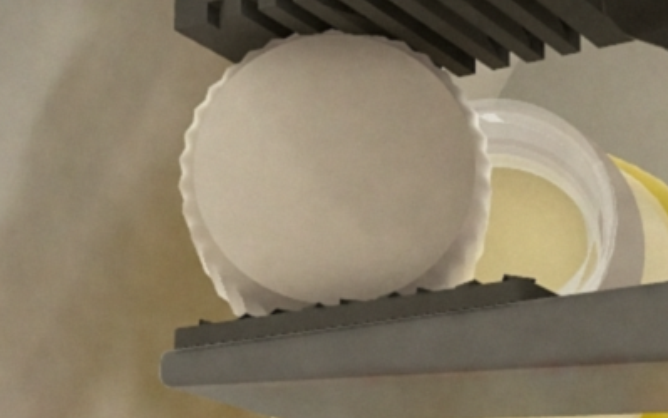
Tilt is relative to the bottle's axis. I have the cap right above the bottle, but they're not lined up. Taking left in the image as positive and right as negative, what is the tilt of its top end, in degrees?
-2°
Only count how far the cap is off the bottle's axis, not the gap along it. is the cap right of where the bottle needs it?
no
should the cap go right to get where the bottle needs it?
yes
